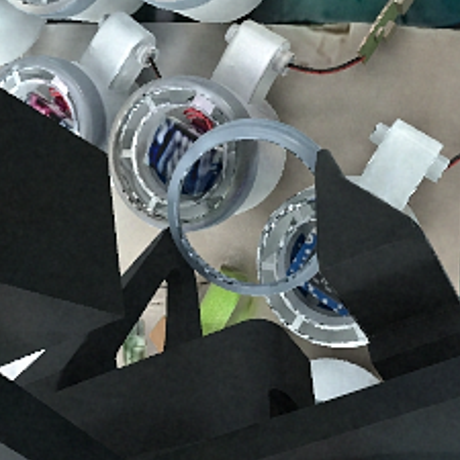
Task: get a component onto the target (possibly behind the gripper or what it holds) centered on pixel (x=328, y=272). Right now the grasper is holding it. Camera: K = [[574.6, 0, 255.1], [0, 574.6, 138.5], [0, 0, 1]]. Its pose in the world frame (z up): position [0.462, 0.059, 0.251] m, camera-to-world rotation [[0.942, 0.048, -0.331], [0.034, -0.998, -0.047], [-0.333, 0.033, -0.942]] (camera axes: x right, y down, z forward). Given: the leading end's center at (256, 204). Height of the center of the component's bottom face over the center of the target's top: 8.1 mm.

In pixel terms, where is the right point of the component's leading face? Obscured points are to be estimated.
(344, 205)

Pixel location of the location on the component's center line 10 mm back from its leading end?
(250, 213)

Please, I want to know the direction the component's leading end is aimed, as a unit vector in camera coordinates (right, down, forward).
[0.19, -0.16, 0.97]

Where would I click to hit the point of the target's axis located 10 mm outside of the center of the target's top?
(322, 280)

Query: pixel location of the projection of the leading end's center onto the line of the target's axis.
(323, 278)

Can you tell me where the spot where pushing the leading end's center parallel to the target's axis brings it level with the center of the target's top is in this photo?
(263, 201)

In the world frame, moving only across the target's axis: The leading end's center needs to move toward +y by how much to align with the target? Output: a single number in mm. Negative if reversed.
-22.5

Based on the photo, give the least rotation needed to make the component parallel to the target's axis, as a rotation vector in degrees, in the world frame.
[-7, -9, 0]

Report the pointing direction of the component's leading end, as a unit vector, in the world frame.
[-0.15, 0.12, -0.98]

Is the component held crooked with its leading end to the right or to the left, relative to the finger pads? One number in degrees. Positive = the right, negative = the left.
-0.9

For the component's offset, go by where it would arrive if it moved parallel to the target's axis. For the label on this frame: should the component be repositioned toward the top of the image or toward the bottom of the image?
Bottom

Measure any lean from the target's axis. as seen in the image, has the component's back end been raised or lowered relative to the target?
it's been lowered.

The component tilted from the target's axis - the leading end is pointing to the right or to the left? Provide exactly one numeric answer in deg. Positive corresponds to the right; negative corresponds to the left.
-8.5

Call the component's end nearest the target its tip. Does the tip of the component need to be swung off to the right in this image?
Yes.

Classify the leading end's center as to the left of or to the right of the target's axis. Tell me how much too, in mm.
23.6 mm left

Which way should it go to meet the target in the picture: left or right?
Right
